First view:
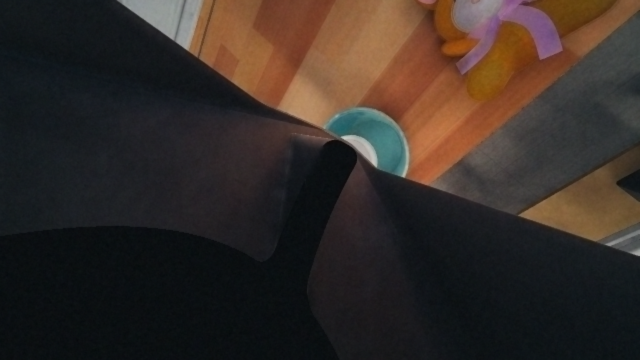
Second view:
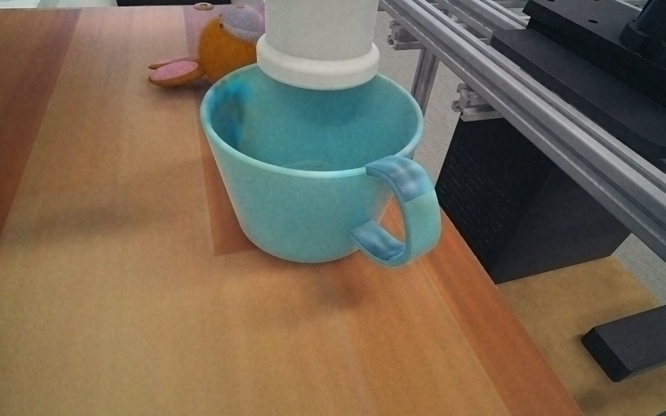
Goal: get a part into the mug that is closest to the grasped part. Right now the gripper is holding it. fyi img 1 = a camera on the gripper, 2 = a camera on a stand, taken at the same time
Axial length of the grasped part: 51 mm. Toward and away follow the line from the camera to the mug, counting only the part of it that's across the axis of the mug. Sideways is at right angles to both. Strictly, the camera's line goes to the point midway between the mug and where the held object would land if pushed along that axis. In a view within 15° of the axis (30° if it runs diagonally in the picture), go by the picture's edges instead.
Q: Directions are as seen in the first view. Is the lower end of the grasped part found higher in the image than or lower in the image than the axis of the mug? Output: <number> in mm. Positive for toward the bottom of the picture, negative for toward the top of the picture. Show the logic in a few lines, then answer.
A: Leading end at [351, 161], mug at [357, 158]
Gap along the axis ≈ 10.9 mm
Pushed straight in, it lands at [357, 158]
Its miss has a component of 0.4 px toward the bottom of the picture
Scale that way ≈ 1.64 px/mm
Offset = 0.4 / 1.64 = 0.2 mm
So: 0.2

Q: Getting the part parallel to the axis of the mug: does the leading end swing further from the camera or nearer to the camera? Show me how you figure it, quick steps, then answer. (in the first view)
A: If it were straight, the part would be seen about 22° from end-on
It's seen about 19° from end-on
Its back end leans 22 - 19 = 3° nearer to the camera, so its leading end points further from the camera
So: nearer
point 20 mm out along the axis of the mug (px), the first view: [345, 164]
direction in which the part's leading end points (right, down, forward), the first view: [0.42, -0.23, 0.88]
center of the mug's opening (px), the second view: [314, 104]
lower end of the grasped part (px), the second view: [317, 65]
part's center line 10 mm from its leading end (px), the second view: [320, 22]
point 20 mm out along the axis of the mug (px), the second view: [318, 26]
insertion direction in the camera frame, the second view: [-0.08, 0.71, 0.70]
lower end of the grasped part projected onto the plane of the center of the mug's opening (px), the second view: [315, 104]

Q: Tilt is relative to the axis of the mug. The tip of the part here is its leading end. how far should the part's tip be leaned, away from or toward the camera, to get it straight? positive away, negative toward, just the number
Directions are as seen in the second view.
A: +3°
